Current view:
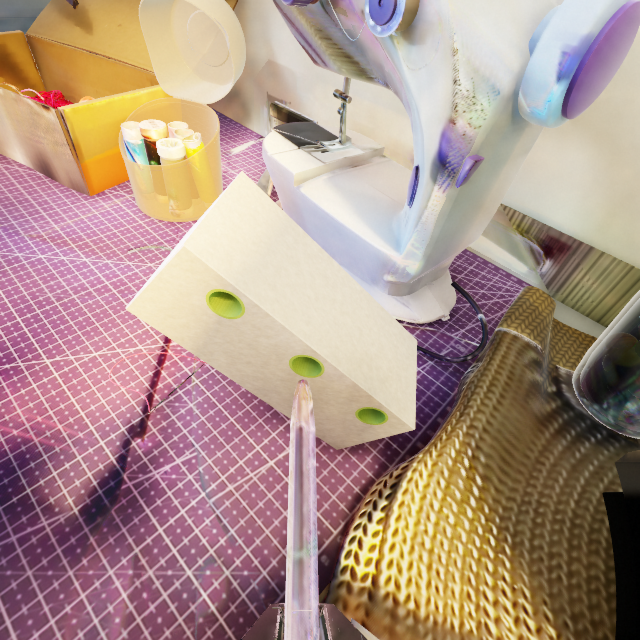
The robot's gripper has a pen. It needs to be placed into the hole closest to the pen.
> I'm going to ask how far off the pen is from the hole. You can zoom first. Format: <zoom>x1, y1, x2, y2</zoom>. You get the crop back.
<zoom>230, 340, 370, 480</zoom>
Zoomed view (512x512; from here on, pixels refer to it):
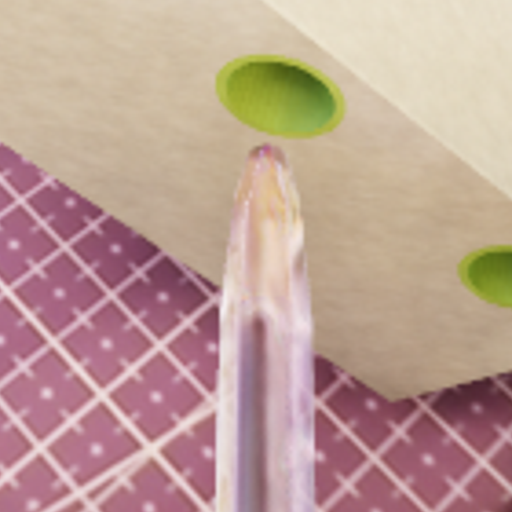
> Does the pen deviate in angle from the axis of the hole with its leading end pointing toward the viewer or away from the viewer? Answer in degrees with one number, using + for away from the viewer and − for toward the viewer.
-1.7
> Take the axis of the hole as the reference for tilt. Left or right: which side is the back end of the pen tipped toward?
Right
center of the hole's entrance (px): (280, 97)
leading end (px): (266, 144)
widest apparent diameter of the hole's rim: 112 px
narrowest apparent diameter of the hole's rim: 66 px
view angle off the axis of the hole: 54.1°
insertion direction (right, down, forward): [0.20, -0.70, 0.69]
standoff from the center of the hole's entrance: 5.9 mm
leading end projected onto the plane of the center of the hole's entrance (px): (279, 97)
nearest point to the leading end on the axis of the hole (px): (267, 144)
